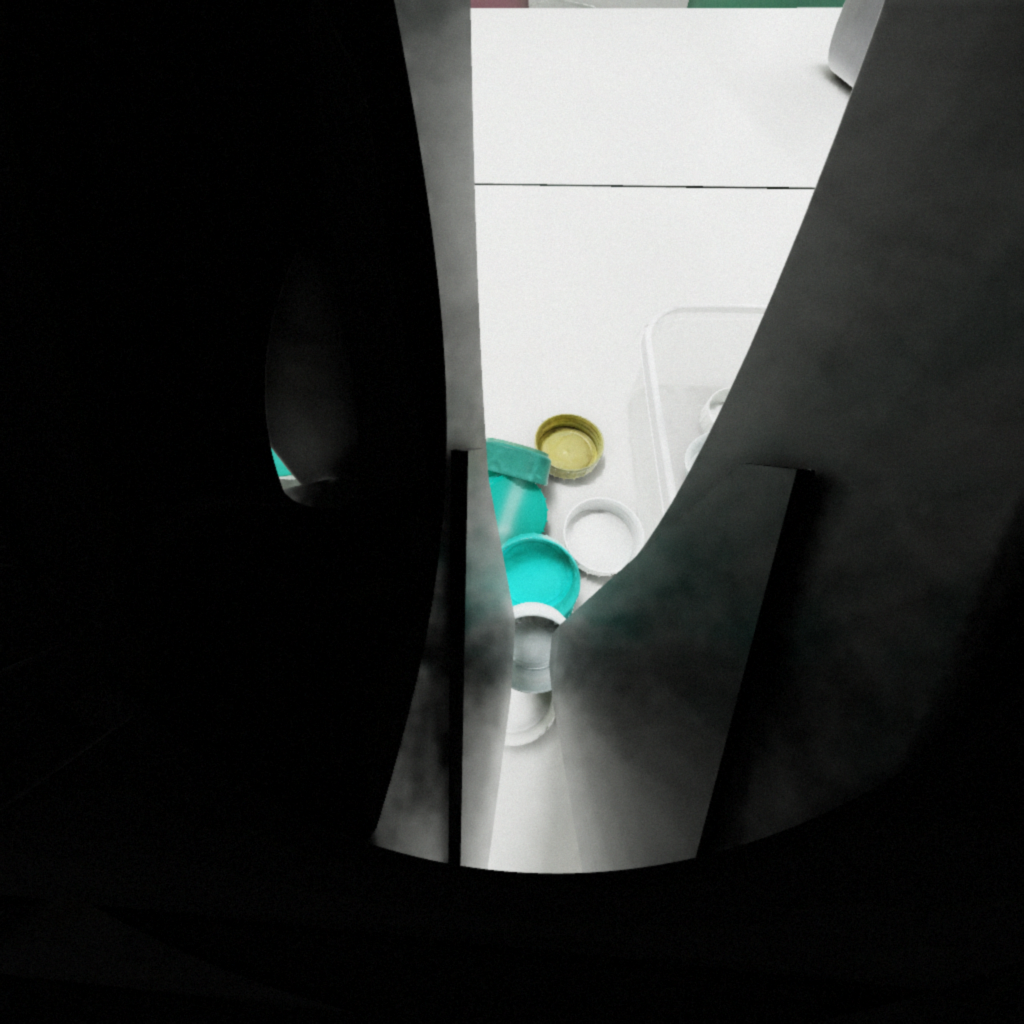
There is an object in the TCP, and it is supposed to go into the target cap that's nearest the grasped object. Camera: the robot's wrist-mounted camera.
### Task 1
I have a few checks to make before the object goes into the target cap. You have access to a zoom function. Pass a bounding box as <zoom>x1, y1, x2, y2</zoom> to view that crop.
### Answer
<zoom>440, 510, 640, 710</zoom>
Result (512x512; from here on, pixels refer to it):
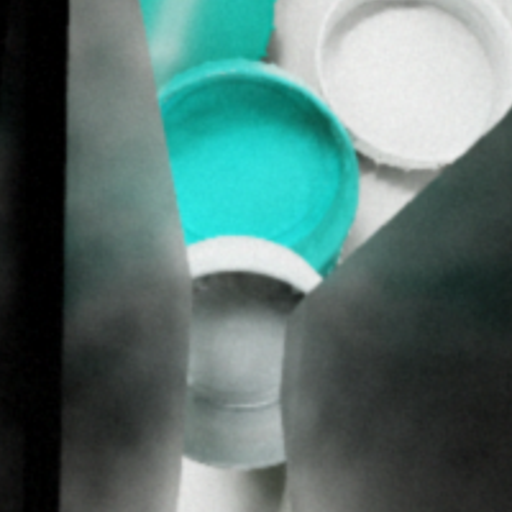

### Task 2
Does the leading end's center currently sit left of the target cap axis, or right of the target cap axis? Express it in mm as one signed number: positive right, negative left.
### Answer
0

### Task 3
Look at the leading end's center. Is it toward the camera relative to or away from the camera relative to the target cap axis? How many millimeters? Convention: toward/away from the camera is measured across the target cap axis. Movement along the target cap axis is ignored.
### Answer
Away, 5 mm

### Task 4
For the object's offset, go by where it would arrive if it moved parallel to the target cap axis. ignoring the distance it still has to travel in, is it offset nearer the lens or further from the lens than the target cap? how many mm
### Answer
further from the lens, 5 mm

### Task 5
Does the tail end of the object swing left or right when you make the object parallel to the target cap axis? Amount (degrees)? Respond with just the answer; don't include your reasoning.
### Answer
0°

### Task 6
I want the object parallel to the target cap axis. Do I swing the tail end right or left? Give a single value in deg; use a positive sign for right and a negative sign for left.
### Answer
0

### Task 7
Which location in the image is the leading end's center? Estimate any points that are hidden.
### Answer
[237, 321]

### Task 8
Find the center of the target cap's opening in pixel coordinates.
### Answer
[236, 189]

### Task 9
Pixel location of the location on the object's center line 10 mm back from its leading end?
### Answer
[236, 370]

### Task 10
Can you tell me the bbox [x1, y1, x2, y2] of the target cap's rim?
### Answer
[121, 76, 353, 295]

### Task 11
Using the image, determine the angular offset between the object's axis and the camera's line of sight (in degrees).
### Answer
33°

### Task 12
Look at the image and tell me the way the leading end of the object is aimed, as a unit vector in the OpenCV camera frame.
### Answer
[0.07, -0.21, 0.98]

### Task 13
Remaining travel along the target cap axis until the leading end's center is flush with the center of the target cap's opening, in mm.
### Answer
30 mm

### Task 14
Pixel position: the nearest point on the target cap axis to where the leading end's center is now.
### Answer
[236, 287]

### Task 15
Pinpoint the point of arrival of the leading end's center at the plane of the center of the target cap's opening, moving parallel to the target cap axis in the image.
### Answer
[237, 217]
